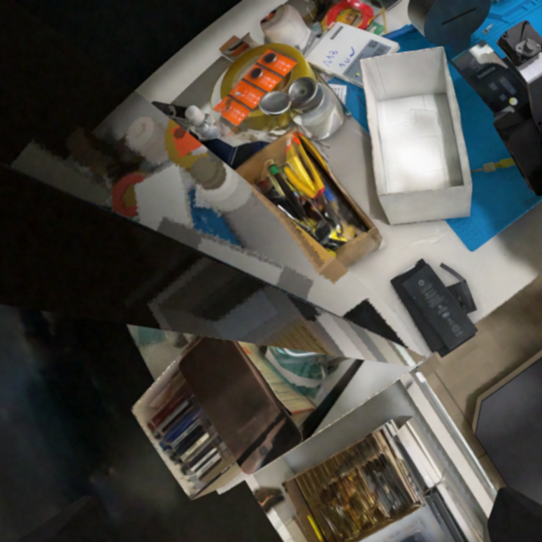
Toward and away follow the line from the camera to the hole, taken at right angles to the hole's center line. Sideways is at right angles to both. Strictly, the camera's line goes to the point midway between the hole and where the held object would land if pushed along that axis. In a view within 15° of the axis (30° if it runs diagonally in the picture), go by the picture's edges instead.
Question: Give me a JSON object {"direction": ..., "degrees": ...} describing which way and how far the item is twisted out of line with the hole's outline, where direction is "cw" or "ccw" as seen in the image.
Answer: {"direction": "ccw", "degrees": 8}
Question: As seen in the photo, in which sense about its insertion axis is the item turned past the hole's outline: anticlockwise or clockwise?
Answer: anticlockwise
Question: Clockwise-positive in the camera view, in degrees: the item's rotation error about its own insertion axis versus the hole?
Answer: -8°
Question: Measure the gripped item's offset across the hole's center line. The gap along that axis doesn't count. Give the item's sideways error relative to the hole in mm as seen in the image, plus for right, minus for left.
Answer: -21.6 mm
